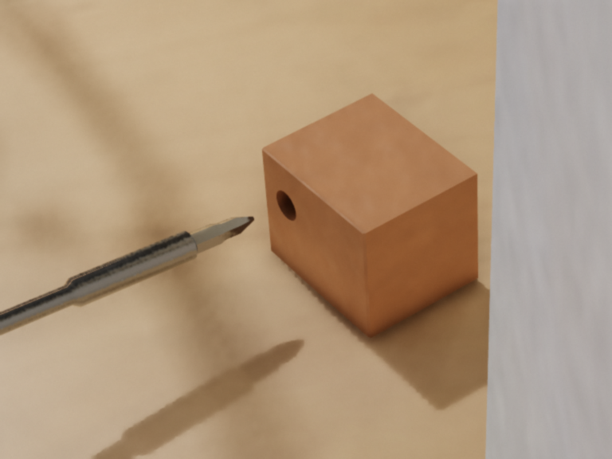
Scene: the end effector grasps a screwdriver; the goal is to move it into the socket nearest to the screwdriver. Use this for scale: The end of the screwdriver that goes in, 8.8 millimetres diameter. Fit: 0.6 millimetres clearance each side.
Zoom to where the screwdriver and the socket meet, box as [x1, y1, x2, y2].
[150, 120, 350, 320]
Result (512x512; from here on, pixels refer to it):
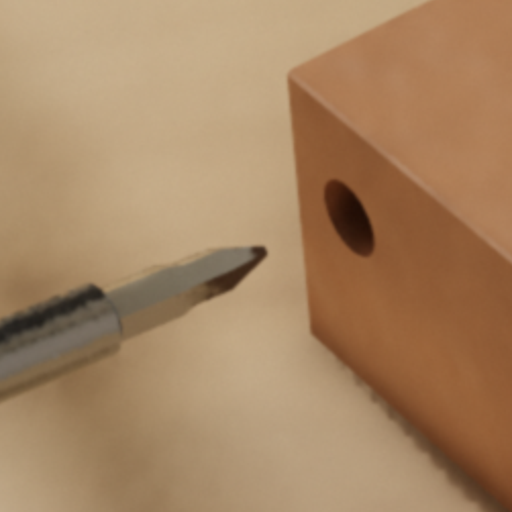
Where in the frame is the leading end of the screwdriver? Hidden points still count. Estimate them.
(264, 250)
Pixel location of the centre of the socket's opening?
(349, 218)
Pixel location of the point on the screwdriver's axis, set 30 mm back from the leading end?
(40, 344)
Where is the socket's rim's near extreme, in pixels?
(364, 210)
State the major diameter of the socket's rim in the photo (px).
86 px
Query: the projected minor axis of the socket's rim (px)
35 px
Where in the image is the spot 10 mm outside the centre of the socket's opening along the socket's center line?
(278, 254)
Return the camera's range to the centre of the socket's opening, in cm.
62.4 cm
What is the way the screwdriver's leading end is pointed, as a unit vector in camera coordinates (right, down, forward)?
[0.81, -0.35, 0.47]
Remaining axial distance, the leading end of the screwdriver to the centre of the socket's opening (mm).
13 mm
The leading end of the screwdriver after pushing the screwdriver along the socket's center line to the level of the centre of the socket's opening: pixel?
(359, 201)
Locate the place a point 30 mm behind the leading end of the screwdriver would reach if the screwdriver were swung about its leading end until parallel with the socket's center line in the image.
(43, 364)
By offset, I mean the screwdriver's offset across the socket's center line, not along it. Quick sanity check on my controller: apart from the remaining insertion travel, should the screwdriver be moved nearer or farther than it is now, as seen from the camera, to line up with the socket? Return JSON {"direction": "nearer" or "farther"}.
{"direction": "farther"}
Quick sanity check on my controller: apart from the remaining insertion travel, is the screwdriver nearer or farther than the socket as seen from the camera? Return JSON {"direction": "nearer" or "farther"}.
{"direction": "nearer"}
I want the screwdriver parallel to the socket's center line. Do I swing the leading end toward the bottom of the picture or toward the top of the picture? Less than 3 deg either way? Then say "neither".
Up
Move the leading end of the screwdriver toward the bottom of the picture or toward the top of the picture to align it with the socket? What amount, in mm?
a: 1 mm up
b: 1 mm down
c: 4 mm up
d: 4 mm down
b
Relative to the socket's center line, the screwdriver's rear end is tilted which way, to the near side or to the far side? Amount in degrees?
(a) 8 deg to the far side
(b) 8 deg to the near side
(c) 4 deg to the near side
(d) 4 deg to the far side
c
